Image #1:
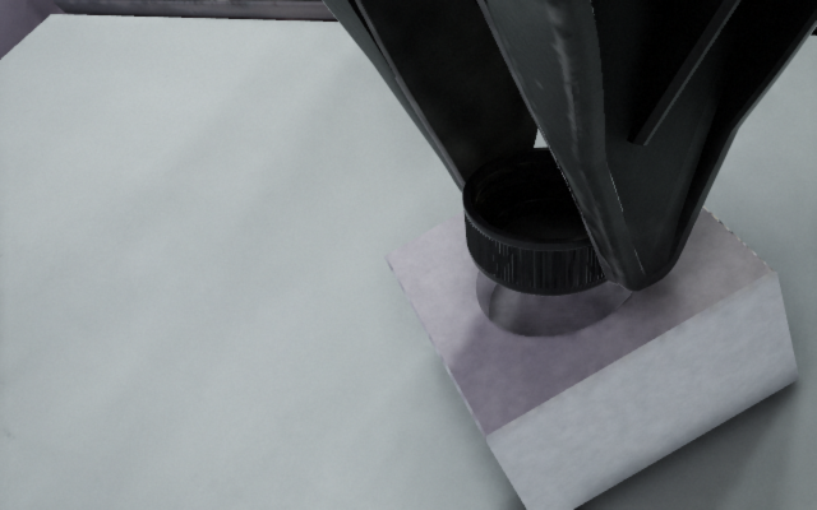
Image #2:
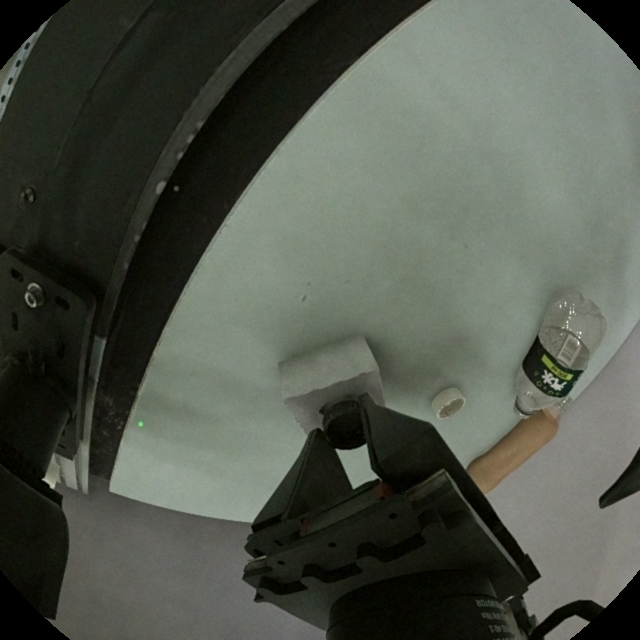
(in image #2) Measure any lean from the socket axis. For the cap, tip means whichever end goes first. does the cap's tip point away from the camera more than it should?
yes
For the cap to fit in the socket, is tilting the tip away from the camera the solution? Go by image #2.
No
